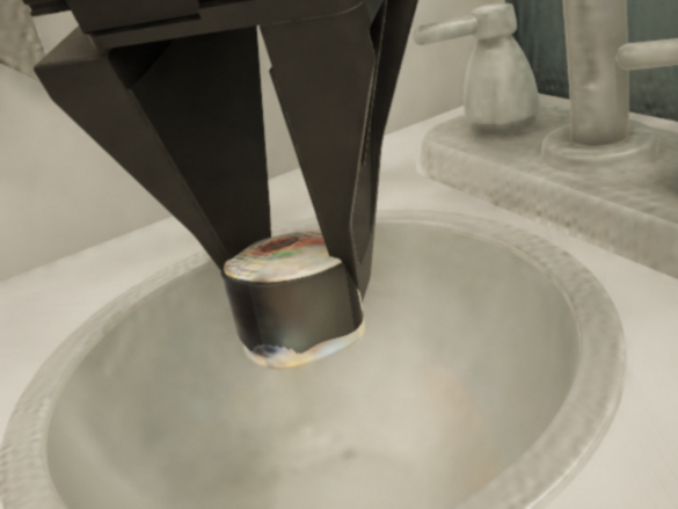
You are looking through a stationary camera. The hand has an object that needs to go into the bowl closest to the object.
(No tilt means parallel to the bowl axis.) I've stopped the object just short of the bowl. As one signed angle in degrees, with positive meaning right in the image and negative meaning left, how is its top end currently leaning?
3°

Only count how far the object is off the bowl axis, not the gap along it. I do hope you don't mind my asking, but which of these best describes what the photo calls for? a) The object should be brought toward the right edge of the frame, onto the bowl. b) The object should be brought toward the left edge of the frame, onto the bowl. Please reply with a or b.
a

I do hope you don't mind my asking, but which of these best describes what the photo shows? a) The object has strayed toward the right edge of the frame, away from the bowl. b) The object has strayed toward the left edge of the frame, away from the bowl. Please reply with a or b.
b

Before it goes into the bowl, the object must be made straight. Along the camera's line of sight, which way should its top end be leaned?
Toward the camera

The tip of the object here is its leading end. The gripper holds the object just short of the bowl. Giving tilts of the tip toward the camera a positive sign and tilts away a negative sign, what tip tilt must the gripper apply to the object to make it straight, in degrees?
-8°

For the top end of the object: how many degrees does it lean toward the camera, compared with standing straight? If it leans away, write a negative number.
-8°

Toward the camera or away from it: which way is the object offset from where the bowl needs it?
Toward

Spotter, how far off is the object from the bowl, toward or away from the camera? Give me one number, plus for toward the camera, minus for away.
+7 mm

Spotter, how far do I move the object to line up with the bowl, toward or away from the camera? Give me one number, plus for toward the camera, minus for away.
-7 mm
